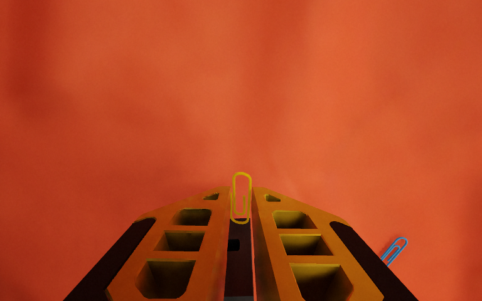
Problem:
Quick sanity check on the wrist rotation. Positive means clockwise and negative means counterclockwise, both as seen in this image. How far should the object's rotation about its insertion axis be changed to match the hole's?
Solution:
-10°
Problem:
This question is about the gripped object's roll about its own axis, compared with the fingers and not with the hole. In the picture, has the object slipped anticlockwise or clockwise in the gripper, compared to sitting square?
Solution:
clockwise
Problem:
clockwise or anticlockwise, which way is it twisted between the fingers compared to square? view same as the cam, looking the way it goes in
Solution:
clockwise
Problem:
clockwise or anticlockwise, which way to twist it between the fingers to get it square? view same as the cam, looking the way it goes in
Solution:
anticlockwise
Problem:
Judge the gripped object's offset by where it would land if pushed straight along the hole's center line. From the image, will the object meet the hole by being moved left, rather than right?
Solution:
Yes
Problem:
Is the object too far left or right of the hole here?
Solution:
right
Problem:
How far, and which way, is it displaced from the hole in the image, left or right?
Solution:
8 mm right
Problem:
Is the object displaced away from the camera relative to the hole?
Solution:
Yes
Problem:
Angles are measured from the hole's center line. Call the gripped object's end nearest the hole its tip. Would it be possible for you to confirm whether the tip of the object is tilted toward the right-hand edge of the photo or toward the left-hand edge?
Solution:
It is tilted toward the left-hand edge.
